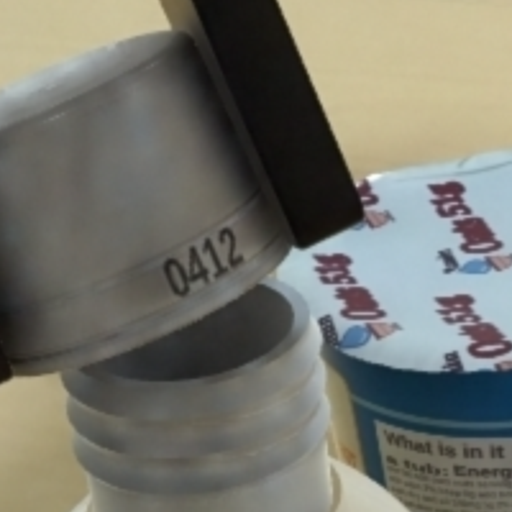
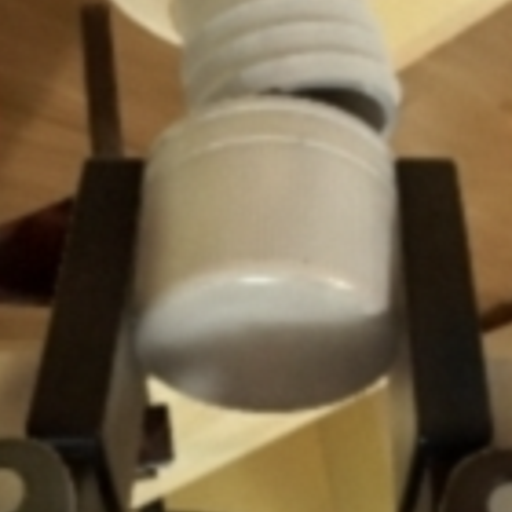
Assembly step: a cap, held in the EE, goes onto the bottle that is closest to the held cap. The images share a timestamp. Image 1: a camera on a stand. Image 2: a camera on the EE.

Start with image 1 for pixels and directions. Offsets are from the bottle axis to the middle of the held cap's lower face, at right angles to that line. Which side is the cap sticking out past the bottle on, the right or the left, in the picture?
left

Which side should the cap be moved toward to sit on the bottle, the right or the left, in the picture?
right

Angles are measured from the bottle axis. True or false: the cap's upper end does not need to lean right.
false

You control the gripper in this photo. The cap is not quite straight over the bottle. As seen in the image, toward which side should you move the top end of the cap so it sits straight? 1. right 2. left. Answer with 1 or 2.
1

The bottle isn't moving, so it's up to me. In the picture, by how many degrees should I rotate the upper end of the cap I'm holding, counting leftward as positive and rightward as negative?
-14°

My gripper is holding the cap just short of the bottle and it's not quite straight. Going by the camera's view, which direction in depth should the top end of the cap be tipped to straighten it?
Toward the camera

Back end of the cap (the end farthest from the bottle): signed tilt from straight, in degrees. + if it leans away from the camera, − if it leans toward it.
13°

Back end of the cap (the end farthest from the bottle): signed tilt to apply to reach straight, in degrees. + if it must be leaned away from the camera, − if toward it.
-13°

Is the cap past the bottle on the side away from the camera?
No

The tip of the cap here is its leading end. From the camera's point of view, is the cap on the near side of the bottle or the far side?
The near side.

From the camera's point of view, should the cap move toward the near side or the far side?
Toward the far side.
